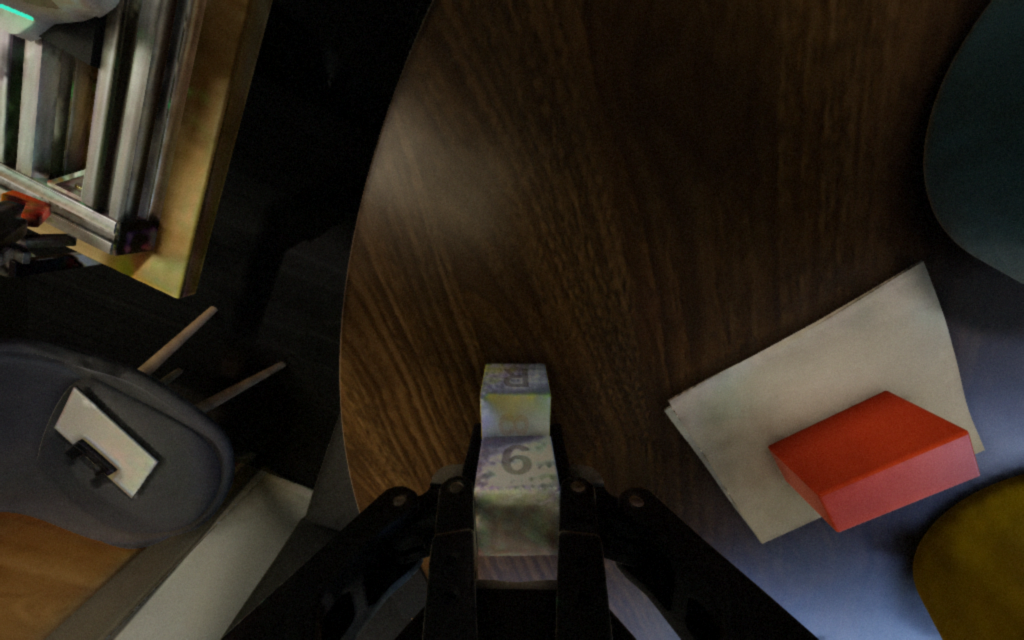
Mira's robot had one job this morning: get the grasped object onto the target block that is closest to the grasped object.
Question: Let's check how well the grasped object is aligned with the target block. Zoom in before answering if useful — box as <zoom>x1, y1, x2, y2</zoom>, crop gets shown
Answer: <zoom>390, 340, 610, 560</zoom>
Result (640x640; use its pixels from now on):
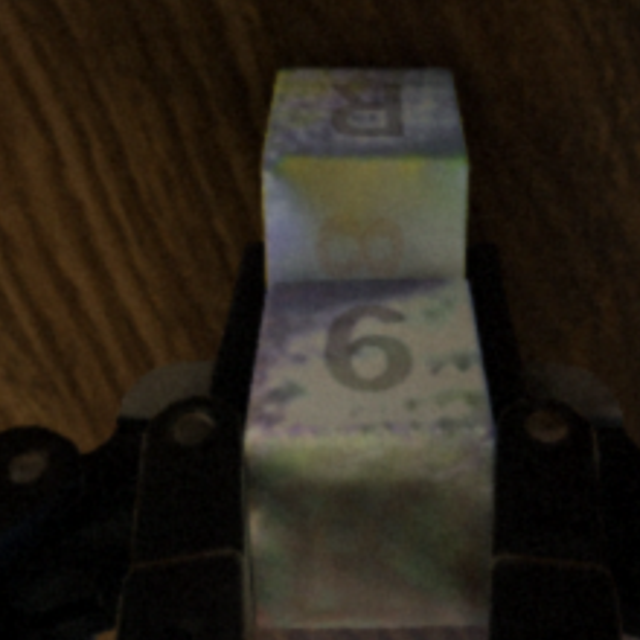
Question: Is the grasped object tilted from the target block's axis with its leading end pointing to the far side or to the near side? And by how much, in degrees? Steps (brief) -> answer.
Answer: Leading end at [369, 361]
30 mm back along its center line: [371, 533]
If it were straight, that would be at [372, 547]
The difference has a component of 12.9 px to the near side
At about 6.09 px/mm, that's 12.9 / 6.09 = 2.1 mm
Its rear end leans asin(2.1 / 30) = 4° that way, so its leading end points to the far side
So: 4° to the far side
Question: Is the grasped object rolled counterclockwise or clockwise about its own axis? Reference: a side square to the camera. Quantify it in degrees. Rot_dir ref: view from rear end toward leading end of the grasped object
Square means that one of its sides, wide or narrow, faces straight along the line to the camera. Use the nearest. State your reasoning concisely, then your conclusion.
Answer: Across its leading end, its midline runs from [271, 362] to [467, 360]
Square to the camera, that would run from [271, 361] to [467, 360]
So it's rolled about 1° counterclockwise
So: 1° counterclockwise
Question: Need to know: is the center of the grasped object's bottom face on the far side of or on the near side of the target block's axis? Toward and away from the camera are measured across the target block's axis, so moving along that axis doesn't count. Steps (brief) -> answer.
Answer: Leading end at [369, 361], target block at [365, 248]
Gap along the axis ≈ 1.5 mm
Pushed straight on, it lands at [369, 353]
Its miss has a component of 105.7 px to the far side
Scale that way ≈ 5.49 px/mm
Offset = 105.7 / 5.49 = 19.3 mm
So: Far side
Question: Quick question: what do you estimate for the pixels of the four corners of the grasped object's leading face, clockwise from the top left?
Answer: [267, 276], [468, 273], [466, 441], [275, 443]
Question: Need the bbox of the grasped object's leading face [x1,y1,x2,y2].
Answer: [267, 273, 468, 443]
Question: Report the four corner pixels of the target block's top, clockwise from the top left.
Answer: [259, 160], [470, 159], [464, 329], [267, 330]
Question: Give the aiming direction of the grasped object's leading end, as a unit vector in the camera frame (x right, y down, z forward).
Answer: [0.01, -0.27, 0.96]
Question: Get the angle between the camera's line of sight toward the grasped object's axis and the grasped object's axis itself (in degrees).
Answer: 39
